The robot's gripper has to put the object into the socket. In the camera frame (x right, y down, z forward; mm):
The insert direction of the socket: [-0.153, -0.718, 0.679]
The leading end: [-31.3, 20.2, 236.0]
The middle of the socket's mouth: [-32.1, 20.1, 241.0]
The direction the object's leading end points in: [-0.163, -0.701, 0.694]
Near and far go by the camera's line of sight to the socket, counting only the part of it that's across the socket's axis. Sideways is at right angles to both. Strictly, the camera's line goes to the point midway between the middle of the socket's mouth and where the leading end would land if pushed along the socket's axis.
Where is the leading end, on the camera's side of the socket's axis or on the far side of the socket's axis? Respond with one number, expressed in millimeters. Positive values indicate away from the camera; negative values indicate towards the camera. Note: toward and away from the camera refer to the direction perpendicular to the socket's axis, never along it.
-3.6

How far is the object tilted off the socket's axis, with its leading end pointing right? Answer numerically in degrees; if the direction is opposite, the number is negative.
-0.5

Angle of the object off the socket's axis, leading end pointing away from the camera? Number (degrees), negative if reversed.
1.3
